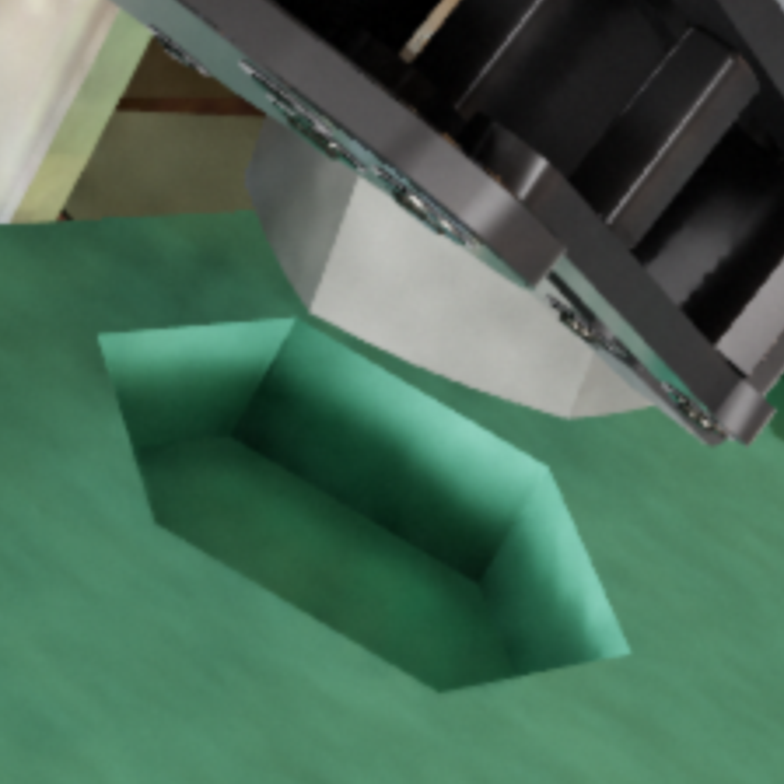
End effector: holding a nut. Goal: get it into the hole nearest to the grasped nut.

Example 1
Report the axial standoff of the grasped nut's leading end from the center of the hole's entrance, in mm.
12.2 mm

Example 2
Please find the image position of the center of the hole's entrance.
(363, 493)

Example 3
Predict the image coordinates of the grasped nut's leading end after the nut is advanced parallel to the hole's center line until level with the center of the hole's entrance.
(406, 419)

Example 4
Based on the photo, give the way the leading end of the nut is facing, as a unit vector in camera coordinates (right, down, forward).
[-0.32, 0.87, 0.37]

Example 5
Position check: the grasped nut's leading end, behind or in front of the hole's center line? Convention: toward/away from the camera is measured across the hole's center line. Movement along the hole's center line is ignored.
behind

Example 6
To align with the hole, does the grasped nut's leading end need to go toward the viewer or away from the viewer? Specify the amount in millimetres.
toward, 13.5 mm

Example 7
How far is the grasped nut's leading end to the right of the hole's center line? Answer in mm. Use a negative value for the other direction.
0.0

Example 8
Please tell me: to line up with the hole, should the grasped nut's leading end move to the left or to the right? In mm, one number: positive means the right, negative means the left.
0.0

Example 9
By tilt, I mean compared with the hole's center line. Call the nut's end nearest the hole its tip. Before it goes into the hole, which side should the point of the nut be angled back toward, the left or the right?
It should be angled back toward the left.

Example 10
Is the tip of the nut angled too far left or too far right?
Too far right

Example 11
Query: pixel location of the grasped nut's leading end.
(483, 288)
